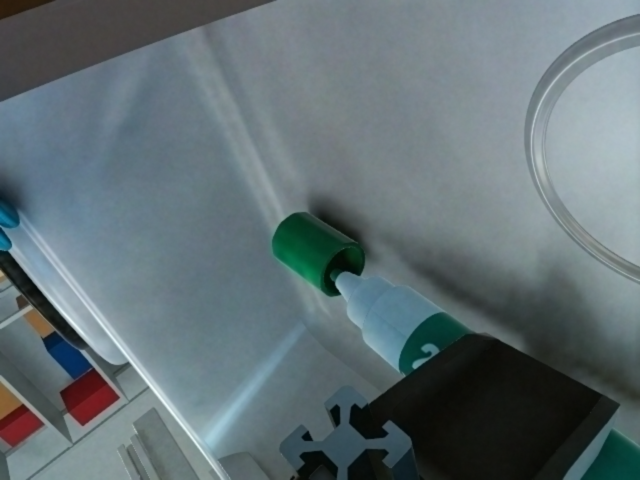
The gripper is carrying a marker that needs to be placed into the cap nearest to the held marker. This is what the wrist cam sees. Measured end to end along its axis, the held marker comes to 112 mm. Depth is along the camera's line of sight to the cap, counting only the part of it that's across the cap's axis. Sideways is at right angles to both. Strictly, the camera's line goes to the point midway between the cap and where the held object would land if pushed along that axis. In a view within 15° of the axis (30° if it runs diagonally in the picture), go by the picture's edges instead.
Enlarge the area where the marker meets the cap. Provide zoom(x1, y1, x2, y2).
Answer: zoom(260, 190, 430, 360)
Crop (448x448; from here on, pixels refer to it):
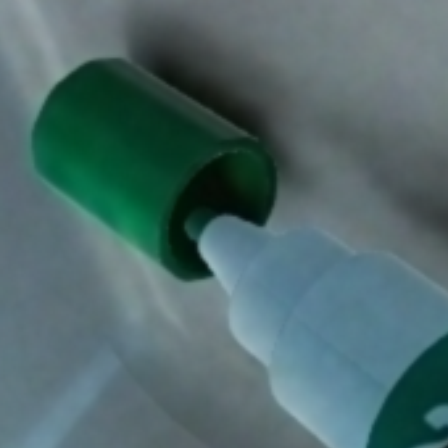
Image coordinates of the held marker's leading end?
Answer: (195, 219)
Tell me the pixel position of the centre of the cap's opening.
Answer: (221, 211)
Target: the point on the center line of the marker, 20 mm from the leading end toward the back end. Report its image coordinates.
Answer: (325, 320)
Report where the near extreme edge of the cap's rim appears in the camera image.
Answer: (186, 187)
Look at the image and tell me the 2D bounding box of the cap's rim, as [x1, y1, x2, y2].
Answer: [170, 151, 269, 270]
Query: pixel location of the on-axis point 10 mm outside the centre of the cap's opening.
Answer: (286, 255)
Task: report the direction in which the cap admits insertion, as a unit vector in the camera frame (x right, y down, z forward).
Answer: [-0.63, -0.40, 0.67]
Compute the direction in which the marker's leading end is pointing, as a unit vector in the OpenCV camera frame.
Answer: [-0.59, -0.43, 0.68]
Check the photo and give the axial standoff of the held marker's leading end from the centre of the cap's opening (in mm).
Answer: 0.8
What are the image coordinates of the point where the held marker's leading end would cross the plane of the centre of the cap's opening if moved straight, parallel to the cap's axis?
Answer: (191, 215)
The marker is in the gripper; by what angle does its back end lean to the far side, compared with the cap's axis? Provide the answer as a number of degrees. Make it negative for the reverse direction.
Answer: -1
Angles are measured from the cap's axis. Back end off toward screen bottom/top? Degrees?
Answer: Toward screen bottom, 3°
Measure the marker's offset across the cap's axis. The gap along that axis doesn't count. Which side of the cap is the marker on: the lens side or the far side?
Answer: the lens side
